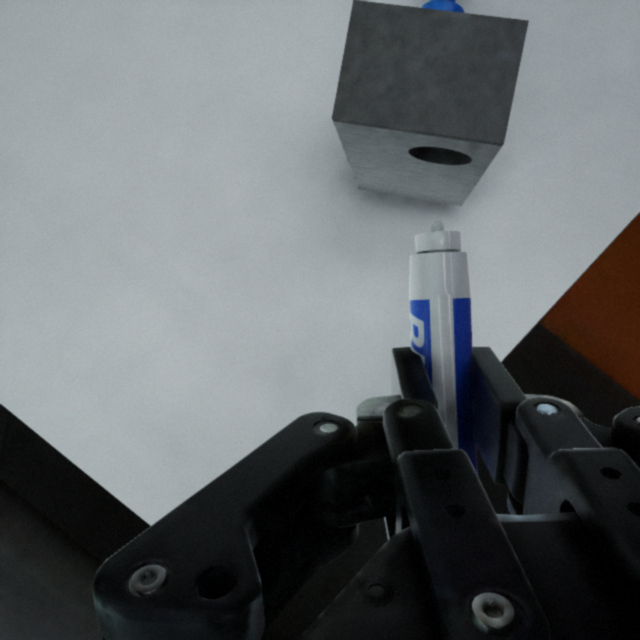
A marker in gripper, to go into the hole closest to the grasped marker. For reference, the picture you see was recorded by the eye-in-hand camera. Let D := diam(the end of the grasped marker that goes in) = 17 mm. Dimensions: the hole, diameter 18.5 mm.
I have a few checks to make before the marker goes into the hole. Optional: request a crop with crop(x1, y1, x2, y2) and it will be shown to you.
crop(230, 110, 590, 470)
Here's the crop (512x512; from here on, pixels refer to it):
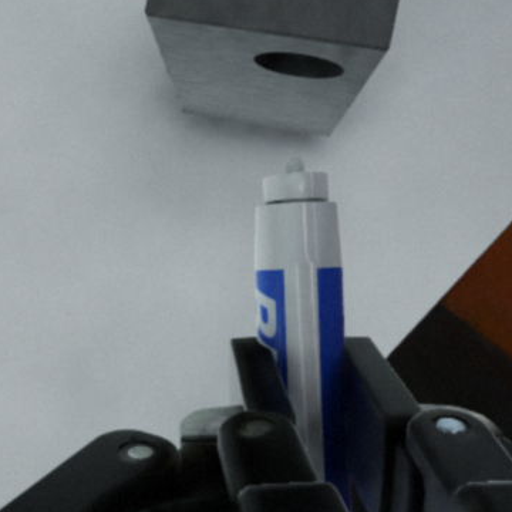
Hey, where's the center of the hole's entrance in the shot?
(298, 65)
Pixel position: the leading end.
(294, 157)
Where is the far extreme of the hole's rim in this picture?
(296, 76)
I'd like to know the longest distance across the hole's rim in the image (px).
91 px
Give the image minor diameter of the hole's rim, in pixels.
23 px
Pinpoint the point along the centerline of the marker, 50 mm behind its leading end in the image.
(303, 409)
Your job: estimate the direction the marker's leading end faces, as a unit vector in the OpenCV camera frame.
[-0.04, -1.00, -0.02]
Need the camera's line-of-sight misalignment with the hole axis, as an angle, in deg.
76 deg
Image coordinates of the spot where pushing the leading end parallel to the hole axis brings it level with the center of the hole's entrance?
(314, 58)
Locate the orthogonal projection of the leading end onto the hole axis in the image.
(280, 160)
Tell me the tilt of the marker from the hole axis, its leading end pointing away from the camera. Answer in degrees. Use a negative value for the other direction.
0
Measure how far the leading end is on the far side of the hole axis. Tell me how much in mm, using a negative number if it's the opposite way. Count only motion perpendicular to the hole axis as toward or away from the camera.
-7
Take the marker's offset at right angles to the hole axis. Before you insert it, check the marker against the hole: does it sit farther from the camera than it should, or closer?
Closer
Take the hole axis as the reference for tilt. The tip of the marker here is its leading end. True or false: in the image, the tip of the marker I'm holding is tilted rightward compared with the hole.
False
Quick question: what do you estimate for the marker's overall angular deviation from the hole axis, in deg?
13 deg
